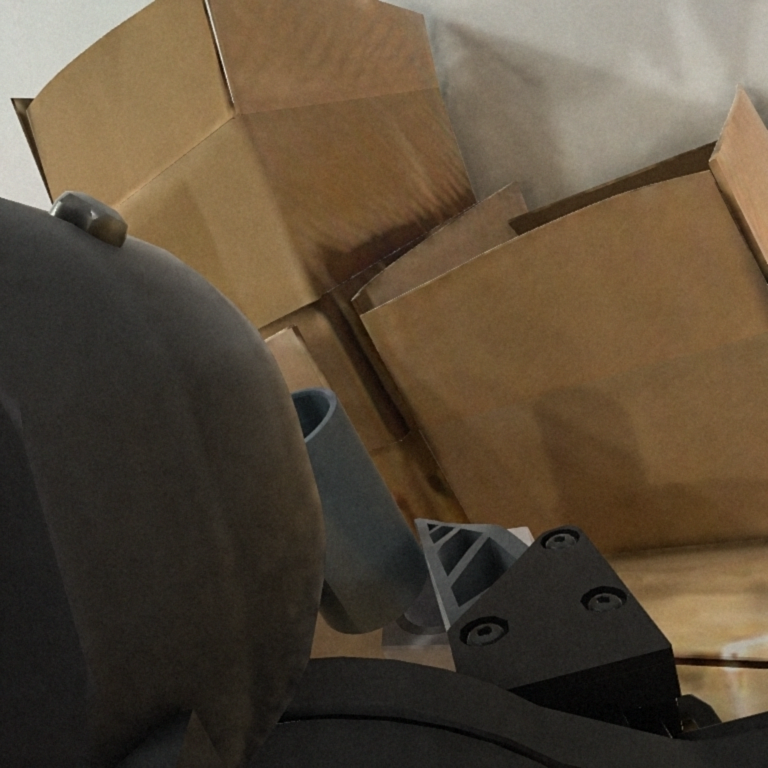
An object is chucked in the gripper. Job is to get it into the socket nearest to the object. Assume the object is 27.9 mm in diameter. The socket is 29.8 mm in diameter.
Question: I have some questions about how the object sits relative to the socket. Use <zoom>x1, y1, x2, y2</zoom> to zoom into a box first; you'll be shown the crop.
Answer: <zoom>210, 328, 650, 768</zoom>
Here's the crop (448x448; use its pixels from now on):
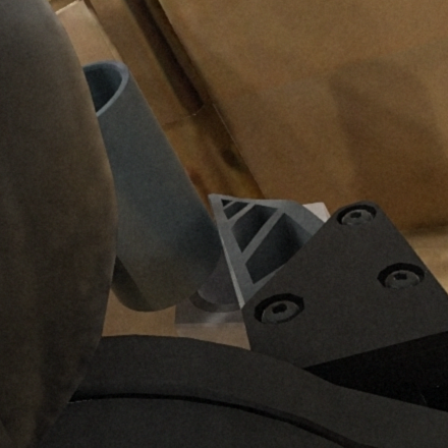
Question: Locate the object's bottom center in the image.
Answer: (166, 261)
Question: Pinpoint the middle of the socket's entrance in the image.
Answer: (251, 259)
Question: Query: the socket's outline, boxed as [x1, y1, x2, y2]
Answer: [196, 220, 309, 304]
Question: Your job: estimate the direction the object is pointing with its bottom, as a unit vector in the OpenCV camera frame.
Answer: [0.41, 0.81, 0.42]
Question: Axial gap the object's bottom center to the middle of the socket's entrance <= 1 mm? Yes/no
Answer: No
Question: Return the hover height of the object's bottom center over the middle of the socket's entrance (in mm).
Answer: 11.6
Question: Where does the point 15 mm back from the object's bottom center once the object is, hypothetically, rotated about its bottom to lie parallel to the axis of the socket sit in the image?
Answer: (136, 208)
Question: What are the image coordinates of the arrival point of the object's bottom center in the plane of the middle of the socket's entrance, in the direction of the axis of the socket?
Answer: (190, 300)
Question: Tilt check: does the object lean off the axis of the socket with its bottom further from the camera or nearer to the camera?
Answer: Further
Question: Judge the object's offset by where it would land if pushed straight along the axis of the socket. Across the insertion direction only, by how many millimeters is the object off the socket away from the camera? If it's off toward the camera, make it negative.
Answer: -1.1 mm
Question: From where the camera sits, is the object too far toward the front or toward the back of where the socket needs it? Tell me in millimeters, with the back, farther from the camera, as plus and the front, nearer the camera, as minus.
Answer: -1.1 mm
